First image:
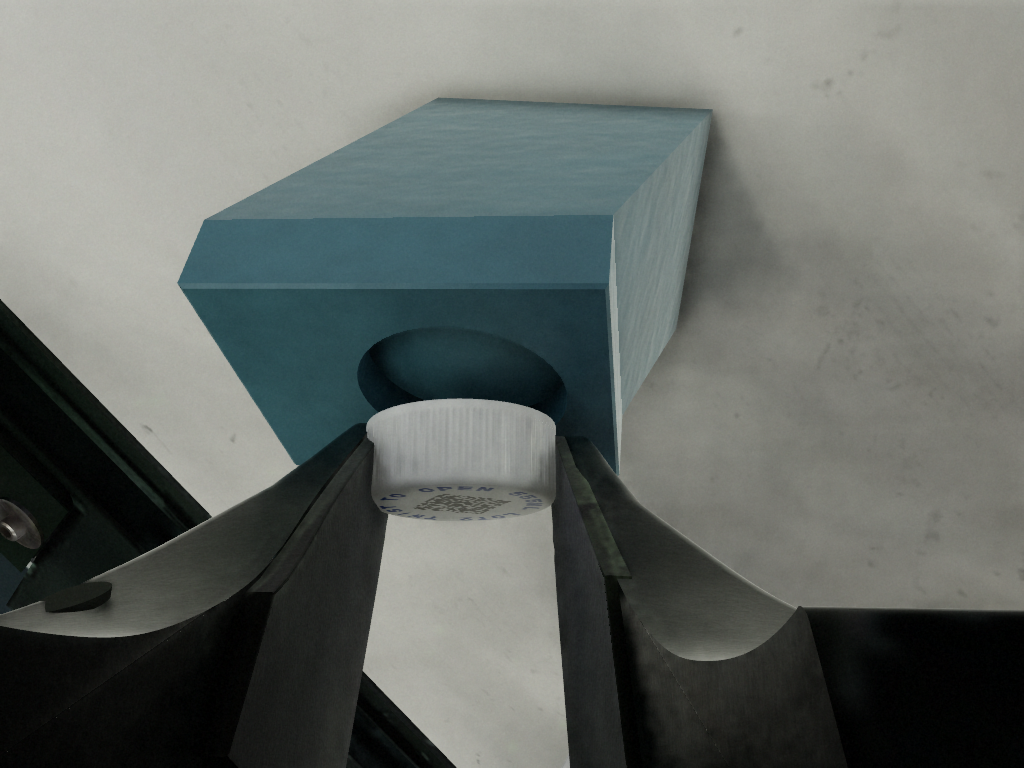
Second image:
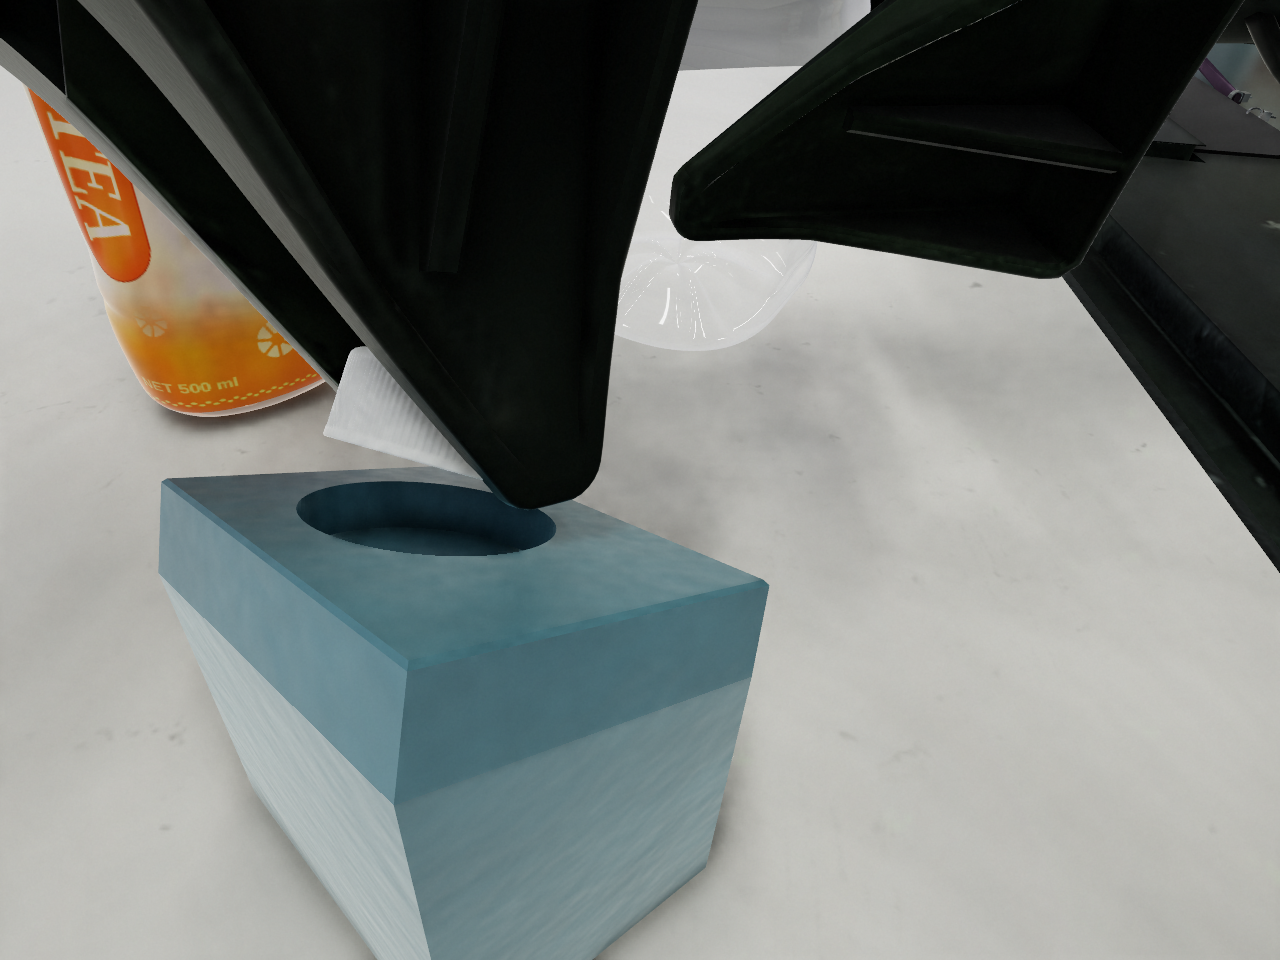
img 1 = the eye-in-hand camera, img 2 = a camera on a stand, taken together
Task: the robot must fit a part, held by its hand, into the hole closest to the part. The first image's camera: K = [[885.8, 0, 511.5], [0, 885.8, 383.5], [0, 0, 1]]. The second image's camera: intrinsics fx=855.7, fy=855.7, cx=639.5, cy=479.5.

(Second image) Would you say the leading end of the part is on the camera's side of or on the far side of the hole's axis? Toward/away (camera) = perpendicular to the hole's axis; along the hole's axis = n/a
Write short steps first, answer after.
The second image: leading end at (435, 466), hole at (431, 514)
The first image: leading end at (461, 428), hole at (462, 392)
Let g be the gap along the axis, d the offset away from the second image's camera, and s the offset to the right in the second image
s ≈ -0.1 mm
In the second image it looks 6.6 mm out along the axis: 0.96 g + 0.28 d = 6.6
In the first image it looks 0.9 mm across the axis (right is positive): 0.95 d - 0.31 s = 0.9
Solving: g = 6.6 mm, d = 0.9 mm
Answer: Far side

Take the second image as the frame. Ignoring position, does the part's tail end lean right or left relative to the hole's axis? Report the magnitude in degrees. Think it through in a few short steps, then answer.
Leading end at (435, 466)
10 mm back along its center line: (455, 396)
If it were straight, that would be at (442, 394)
The difference has a component of 13.2 px right
At about 7.51 px/mm, that's 13.2 / 7.51 = 1.8 mm
Its tail end leans asin(1.8 / 10) = 10° that way, so its leading end points left
Answer: 10° right

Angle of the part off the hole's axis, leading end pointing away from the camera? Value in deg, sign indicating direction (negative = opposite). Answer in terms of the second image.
-13

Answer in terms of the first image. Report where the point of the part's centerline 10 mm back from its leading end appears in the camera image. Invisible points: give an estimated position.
(461, 489)

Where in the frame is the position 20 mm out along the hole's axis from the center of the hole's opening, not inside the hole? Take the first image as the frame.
(443, 501)

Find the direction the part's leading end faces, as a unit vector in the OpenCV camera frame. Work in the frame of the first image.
[-0.01, -0.94, 0.34]

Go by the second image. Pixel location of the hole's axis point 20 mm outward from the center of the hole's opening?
(446, 370)

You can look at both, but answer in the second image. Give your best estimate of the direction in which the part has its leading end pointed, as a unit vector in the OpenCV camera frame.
[-0.27, 0.96, -0.04]

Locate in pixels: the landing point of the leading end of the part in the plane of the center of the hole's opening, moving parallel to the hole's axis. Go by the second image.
(430, 512)

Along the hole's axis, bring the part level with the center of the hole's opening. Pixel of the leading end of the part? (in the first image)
(467, 394)
